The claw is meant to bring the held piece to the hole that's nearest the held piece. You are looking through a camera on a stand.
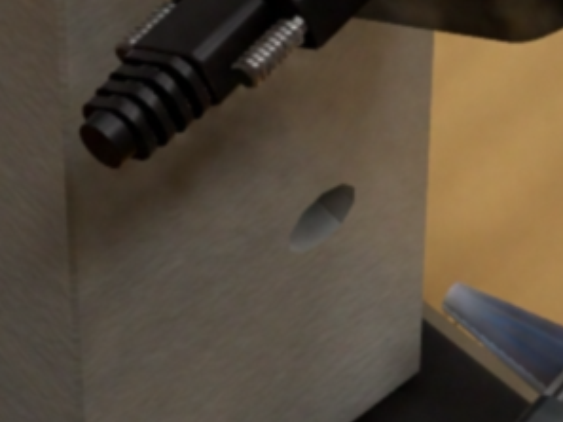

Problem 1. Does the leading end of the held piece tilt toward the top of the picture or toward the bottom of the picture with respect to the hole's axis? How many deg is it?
Down, 11 degrees

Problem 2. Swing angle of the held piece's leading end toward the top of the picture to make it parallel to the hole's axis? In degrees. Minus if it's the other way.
11

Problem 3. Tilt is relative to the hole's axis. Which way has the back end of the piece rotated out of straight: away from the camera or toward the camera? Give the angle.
Away from the camera, 3°

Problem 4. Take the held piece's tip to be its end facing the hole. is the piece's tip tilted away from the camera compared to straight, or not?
no

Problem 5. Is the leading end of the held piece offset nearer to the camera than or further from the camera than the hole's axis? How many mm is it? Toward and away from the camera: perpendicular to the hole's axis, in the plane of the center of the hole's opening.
Nearer, 5 mm

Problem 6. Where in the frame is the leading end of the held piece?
[451, 295]

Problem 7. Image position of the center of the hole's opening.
[322, 218]

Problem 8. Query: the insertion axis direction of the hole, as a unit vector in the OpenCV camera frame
[-0.67, -0.63, 0.40]

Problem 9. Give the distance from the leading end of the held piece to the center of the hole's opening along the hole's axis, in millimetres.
21 mm

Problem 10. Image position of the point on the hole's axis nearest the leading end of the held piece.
[441, 329]

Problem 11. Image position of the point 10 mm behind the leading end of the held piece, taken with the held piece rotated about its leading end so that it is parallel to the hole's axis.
[507, 348]

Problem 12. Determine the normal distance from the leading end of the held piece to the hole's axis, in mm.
6 mm
